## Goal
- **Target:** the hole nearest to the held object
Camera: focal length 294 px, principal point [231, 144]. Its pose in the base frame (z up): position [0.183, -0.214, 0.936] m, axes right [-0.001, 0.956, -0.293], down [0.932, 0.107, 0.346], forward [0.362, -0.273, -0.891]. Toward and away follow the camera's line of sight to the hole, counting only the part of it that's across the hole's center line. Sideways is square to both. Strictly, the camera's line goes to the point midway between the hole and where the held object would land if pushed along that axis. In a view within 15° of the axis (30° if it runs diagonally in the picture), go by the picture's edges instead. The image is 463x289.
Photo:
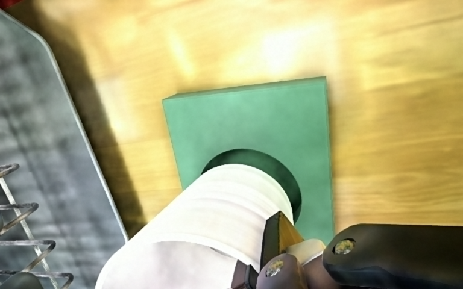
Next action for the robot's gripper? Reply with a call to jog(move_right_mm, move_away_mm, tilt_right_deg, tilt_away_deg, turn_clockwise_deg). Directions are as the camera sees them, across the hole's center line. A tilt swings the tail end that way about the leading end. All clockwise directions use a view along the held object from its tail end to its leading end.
jog(1.0, -2.9, -2, 7, 0)
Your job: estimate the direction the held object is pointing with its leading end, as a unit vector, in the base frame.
[0.11, -0.09, -0.99]
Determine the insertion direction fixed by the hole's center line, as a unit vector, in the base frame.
[0.00, 0.00, -1.00]
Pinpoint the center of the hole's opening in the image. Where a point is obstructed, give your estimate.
[247, 197]
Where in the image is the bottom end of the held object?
[238, 213]
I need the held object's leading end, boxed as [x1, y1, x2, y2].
[187, 163, 292, 260]
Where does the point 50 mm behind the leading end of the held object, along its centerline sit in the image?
[216, 267]
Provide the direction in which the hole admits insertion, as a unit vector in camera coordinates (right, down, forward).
[0.29, -0.35, 0.89]
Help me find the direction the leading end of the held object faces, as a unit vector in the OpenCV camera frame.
[0.21, -0.25, 0.95]
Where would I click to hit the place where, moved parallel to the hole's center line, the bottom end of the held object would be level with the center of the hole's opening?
[244, 200]
